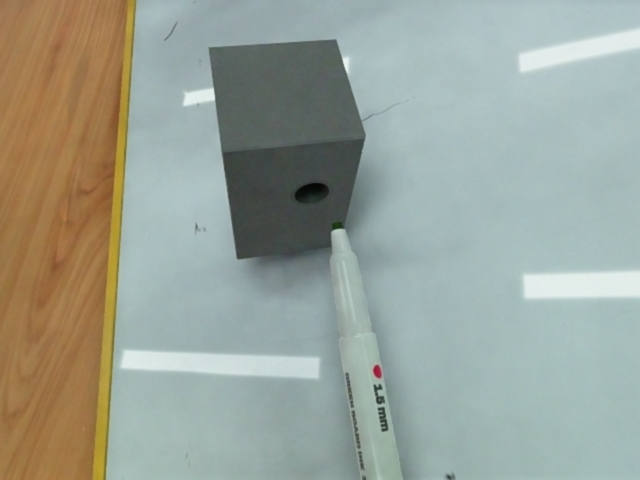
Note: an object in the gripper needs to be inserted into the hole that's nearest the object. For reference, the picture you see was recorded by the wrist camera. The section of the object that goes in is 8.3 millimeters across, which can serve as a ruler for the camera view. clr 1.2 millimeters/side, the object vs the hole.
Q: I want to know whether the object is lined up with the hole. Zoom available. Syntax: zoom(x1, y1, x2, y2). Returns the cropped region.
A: zoom(220, 130, 400, 310)
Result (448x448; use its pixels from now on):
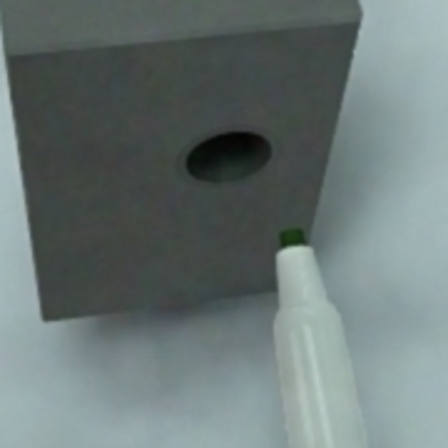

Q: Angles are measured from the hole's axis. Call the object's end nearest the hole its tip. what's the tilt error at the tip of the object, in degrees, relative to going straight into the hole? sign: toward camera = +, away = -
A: +7°

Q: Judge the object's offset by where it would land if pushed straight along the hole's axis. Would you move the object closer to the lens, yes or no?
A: No

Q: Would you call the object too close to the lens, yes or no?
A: Yes
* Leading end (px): [291, 233]
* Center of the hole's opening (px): [228, 158]
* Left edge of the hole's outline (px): [186, 168]
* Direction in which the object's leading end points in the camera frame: [-0.15, -0.92, 0.35]
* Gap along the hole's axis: 13.5 mm
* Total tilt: 8°
